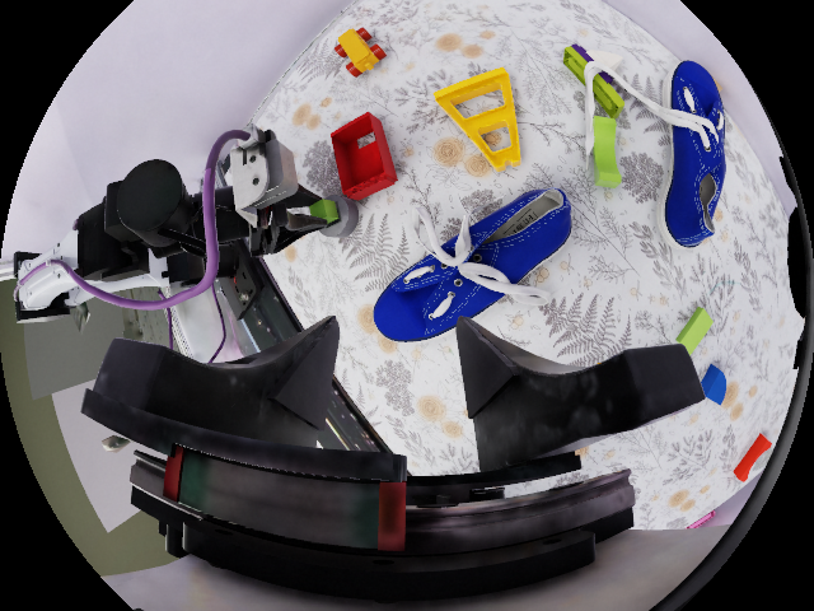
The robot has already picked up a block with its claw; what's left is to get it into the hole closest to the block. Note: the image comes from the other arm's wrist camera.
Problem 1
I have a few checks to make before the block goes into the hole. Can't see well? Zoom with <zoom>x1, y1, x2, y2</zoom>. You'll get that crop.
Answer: <zoom>250, 150, 380, 280</zoom>
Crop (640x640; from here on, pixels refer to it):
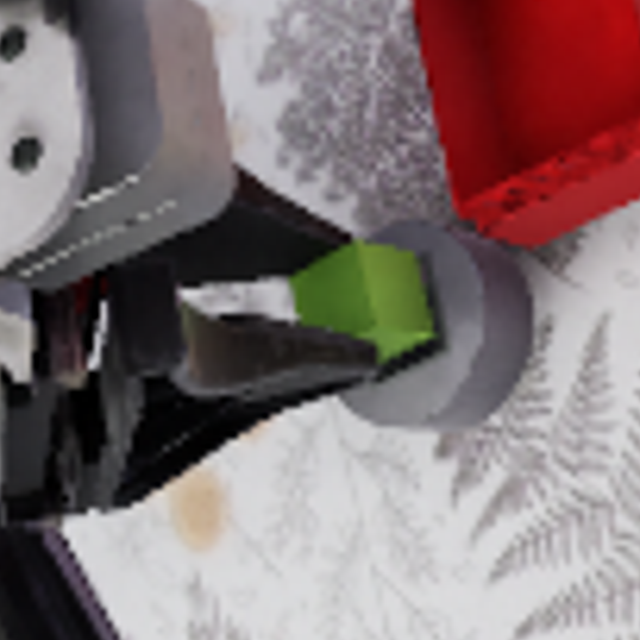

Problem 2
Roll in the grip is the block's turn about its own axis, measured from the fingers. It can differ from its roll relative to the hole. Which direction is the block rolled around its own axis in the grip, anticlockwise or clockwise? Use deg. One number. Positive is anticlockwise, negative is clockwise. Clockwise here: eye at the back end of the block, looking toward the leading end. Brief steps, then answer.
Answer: Across its leading end, its midline runs from (380, 269) to (401, 352)
Square in the fingers, that would run from (381, 269) to (401, 353)
So it's rolled about 1° anticlockwise
Answer: 1

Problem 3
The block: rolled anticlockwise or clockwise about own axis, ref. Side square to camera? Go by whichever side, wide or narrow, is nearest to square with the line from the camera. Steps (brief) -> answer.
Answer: Across its leading end, its midline runs from (380, 269) to (401, 352)
Square to the camera, that would run from (399, 265) to (382, 355)
So it's rolled about 30° anticlockwise
Answer: anticlockwise

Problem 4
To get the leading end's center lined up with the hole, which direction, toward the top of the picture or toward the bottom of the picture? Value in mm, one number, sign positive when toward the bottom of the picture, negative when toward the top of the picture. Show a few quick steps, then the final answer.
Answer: Leading end at (390, 310), hole at (397, 323)
Gap along the axis ≈ 0.6 mm
Pushed straight in, it lands at (392, 311)
Its miss has a component of 11.5 px toward the top of the picture
Scale that way ≈ 3.67 px/mm
Offset = 11.5 / 3.67 = 3.1 mm
Answer: 3.1

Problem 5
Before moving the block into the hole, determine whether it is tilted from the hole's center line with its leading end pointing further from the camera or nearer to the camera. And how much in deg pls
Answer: further, 1°

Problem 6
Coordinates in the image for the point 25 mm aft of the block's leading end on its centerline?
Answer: (330, 301)

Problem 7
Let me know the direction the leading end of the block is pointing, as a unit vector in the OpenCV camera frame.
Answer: [0.40, -0.17, 0.90]
